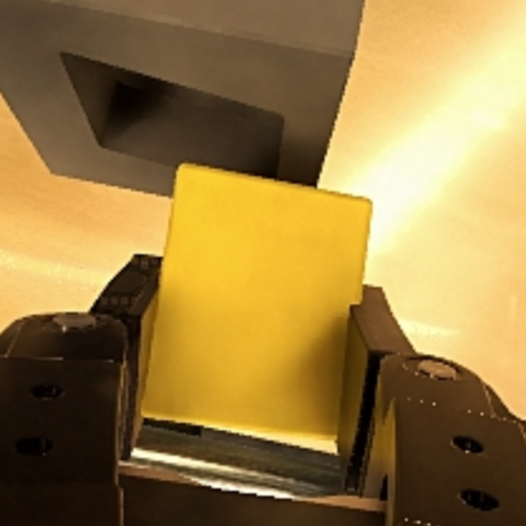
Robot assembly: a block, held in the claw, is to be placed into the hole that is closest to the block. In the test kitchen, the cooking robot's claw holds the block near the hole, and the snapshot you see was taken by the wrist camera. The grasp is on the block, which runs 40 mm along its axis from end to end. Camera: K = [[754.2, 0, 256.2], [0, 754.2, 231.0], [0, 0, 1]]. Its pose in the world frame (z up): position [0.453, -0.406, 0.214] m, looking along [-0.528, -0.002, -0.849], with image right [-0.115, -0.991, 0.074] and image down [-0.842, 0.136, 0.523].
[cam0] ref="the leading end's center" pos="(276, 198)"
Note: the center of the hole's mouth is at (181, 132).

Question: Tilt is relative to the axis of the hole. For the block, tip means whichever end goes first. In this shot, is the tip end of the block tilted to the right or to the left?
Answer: It's tilted to the left.
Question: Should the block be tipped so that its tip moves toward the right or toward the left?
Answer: Its tip should move toward the right.
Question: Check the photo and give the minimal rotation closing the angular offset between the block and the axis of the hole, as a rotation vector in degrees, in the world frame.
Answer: [0, 9, -4]
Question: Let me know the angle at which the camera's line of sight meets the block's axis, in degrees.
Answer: 78.8°
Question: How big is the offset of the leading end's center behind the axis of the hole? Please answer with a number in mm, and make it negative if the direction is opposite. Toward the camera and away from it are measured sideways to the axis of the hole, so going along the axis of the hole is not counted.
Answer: 9.1
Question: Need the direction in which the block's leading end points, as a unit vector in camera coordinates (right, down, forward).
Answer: [0.15, -0.98, 0.15]
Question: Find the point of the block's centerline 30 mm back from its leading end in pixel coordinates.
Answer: (251, 363)
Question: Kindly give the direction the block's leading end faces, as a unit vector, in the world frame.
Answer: [0.73, -0.28, -0.63]
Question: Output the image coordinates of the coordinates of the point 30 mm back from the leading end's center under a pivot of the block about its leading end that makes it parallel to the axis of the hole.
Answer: (243, 360)
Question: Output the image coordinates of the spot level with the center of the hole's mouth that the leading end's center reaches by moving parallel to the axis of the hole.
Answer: (280, 175)
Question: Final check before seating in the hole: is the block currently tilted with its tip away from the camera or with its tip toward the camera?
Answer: It is tilted with its tip 8.6° toward the camera.
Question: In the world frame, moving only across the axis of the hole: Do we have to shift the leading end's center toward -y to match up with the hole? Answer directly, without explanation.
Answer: no
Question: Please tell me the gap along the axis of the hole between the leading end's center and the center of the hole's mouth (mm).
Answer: 4.6 mm
